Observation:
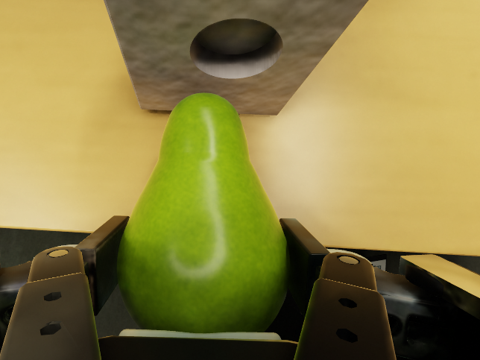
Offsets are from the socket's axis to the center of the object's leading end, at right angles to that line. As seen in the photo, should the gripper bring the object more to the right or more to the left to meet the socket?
It should bring it more to the right.
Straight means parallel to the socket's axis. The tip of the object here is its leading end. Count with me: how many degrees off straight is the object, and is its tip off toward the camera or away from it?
10 degrees, toward the camera.
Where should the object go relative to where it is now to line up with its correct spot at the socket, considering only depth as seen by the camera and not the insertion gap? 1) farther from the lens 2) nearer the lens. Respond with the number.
2
